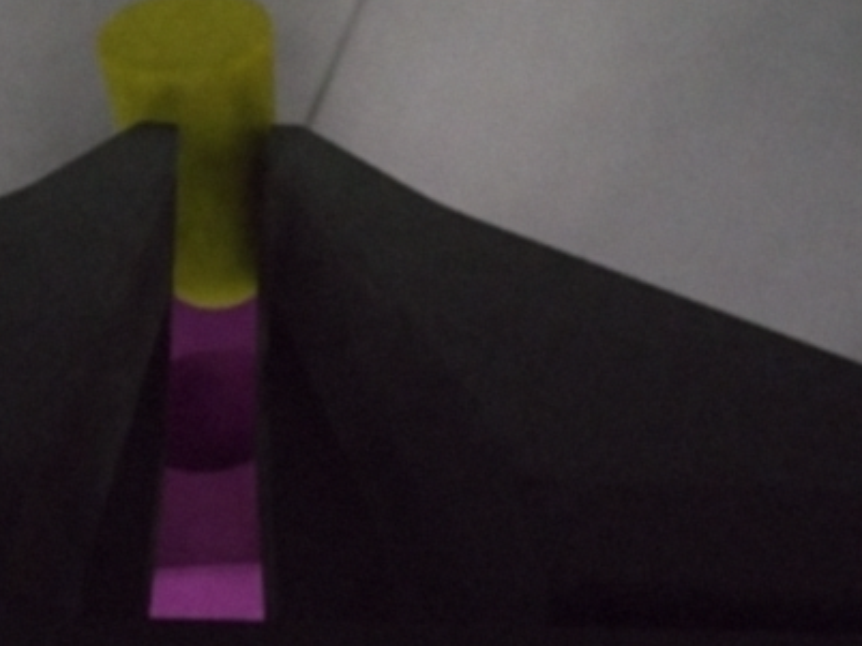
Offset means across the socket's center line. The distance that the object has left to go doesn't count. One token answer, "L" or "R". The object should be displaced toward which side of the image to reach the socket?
L
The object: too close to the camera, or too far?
Too close
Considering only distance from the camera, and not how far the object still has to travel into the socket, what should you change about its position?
Move it farther from the camera
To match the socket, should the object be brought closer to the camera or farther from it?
Farther
